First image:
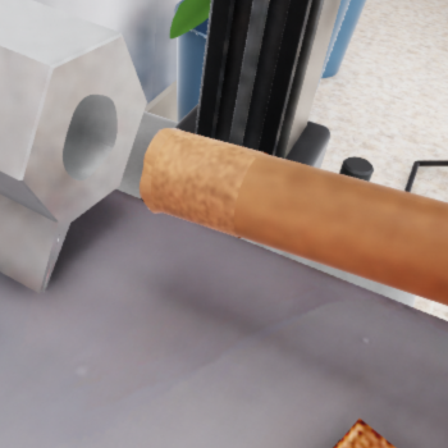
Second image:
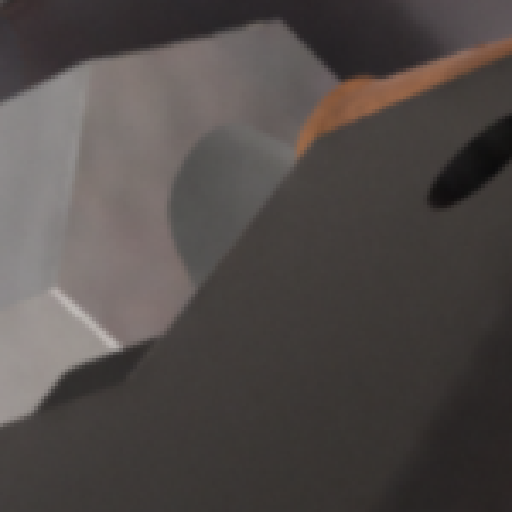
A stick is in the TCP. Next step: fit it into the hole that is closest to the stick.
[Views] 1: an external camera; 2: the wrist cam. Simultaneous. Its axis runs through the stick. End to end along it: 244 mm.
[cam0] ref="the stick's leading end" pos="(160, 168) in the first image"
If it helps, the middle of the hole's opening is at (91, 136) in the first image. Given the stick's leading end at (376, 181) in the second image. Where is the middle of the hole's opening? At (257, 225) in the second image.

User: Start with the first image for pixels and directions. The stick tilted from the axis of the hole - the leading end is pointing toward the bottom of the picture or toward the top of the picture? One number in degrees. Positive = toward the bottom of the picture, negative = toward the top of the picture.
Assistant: 6
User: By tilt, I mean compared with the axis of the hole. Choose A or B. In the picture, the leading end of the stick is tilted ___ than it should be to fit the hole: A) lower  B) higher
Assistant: A
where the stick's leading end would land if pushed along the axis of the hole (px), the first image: (90, 137)
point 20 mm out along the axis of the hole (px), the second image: (379, 177)
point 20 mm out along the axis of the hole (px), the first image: (164, 168)
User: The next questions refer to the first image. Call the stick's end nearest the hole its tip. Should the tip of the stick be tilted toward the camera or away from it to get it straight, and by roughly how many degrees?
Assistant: Toward the camera, 4°
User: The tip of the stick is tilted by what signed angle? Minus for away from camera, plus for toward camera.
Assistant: -4°
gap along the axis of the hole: 19.1 mm
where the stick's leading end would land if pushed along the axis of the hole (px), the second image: (260, 227)
